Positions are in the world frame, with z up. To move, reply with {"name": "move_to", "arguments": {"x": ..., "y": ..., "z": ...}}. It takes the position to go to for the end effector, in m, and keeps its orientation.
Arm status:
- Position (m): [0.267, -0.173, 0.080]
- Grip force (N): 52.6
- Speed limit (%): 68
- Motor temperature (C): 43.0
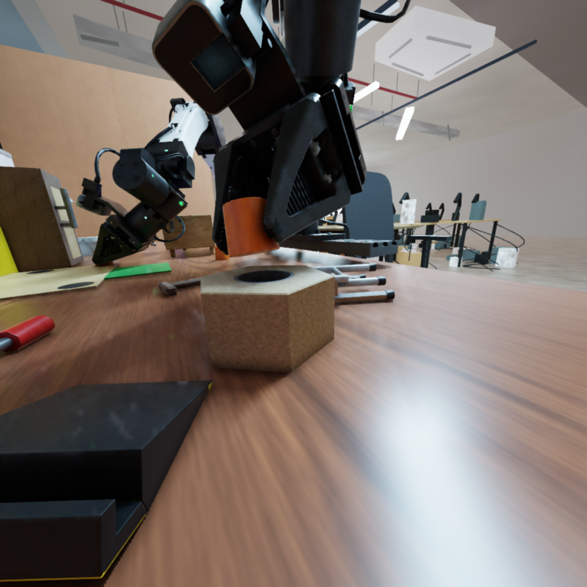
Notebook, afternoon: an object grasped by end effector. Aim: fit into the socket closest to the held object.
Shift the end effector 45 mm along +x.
{"name": "move_to", "arguments": {"x": 0.312, "y": -0.173, "z": 0.080}}
